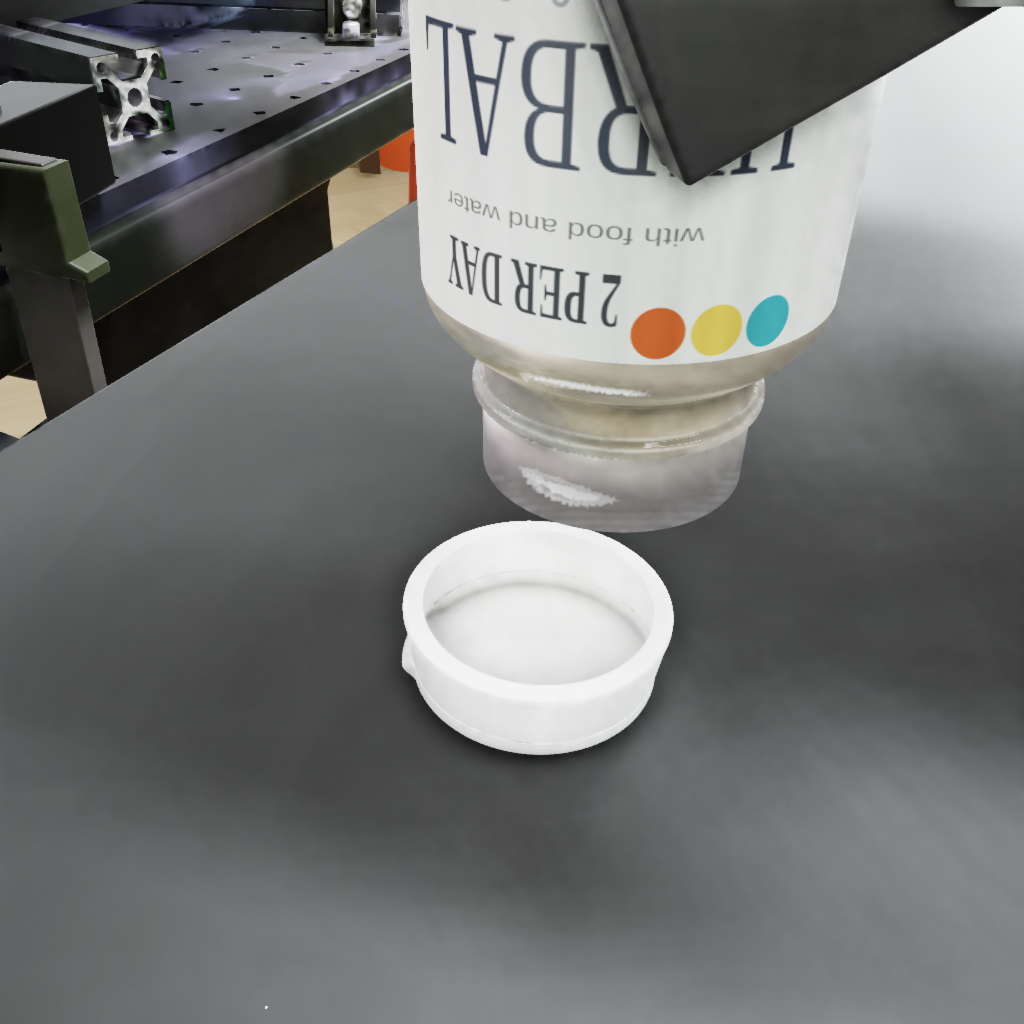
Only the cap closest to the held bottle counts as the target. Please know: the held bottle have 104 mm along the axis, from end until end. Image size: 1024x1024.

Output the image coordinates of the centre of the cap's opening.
(538,600)

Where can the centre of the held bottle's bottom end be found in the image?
(610,455)

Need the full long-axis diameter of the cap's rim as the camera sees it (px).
233 px

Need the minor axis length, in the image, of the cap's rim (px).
155 px

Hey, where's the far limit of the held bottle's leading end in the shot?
(613,393)

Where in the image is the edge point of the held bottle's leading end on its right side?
(739,463)

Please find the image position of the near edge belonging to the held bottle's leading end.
(606,531)

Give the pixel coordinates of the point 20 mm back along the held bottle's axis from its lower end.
(621,321)

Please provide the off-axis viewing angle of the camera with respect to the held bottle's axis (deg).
58°

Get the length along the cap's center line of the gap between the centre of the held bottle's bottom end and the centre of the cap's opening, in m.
0.026 m

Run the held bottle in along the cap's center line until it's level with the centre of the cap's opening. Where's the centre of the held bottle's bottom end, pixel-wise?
(593,596)

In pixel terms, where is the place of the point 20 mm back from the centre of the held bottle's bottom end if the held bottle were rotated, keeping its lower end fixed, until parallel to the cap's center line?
(626,321)

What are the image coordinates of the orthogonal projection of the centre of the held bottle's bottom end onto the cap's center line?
(549,458)

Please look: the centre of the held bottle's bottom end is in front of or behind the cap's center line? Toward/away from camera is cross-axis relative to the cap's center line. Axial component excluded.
behind

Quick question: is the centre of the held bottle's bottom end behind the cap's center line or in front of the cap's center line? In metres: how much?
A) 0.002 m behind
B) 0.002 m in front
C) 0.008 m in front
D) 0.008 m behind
A

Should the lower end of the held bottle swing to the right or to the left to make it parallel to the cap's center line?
left

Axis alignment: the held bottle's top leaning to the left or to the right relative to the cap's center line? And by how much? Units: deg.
left, 2°
